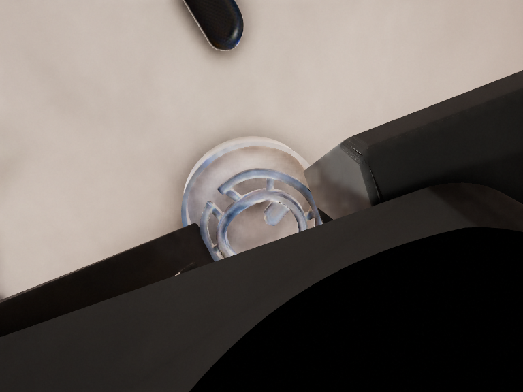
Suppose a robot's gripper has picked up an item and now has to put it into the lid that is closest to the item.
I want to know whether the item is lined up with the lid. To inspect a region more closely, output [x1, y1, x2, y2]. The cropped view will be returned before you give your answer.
[120, 80, 360, 320]
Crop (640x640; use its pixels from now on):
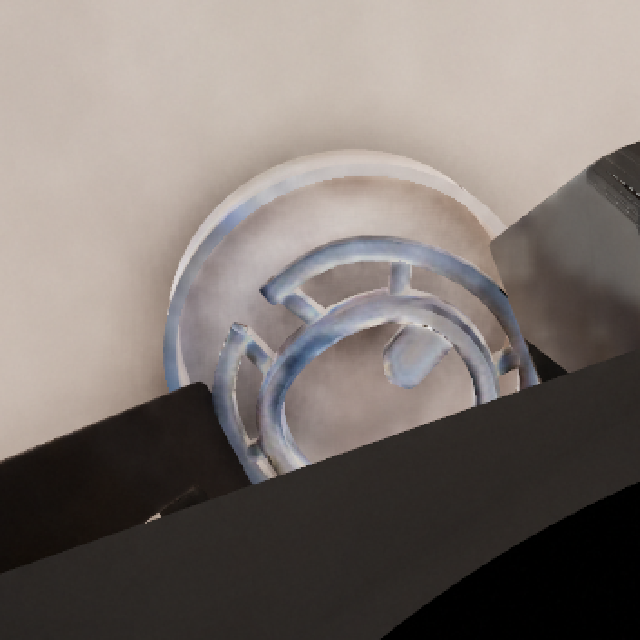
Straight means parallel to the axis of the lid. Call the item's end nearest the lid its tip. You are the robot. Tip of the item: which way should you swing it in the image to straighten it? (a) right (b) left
b
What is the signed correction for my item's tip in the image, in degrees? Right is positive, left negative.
-10°
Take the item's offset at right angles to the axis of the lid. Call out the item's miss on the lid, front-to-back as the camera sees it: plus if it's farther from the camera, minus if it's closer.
+2 mm
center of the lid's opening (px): [358, 351]
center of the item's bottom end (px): [372, 395]
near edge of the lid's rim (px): [294, 188]
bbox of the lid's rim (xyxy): [176, 176, 527, 502]
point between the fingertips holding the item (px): [365, 364]
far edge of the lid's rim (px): [413, 488]
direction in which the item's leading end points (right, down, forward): [-0.01, -0.39, 0.92]
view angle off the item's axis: 28 degrees
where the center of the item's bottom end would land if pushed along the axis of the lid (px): [361, 368]
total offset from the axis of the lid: 2 mm
